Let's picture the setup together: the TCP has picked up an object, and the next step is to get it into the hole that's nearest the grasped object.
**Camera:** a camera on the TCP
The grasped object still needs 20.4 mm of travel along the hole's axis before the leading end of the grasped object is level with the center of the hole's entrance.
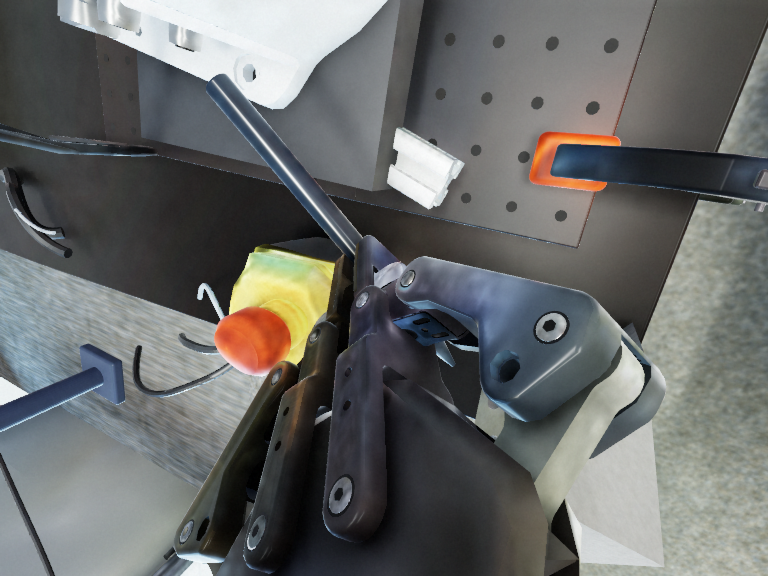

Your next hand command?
Tilt the object's tail end 20° toward the bottom of the picture and 6° to the far side, pivoting on its leading end. Shift the object 5.6 mm to the near side. Then slide it straight in.
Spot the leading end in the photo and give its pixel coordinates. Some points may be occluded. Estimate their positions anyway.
(453, 365)
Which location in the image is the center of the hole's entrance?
(498, 392)
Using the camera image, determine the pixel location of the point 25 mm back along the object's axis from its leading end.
(417, 321)
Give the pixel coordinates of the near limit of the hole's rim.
(506, 396)
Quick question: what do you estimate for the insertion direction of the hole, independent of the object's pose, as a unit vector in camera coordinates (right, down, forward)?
[0.87, 0.49, 0.09]
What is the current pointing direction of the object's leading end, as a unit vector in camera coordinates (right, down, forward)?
[0.64, 0.75, 0.16]
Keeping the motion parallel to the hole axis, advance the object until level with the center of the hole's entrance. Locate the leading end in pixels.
(494, 387)
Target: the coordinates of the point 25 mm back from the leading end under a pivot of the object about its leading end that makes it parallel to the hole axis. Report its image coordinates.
(403, 337)
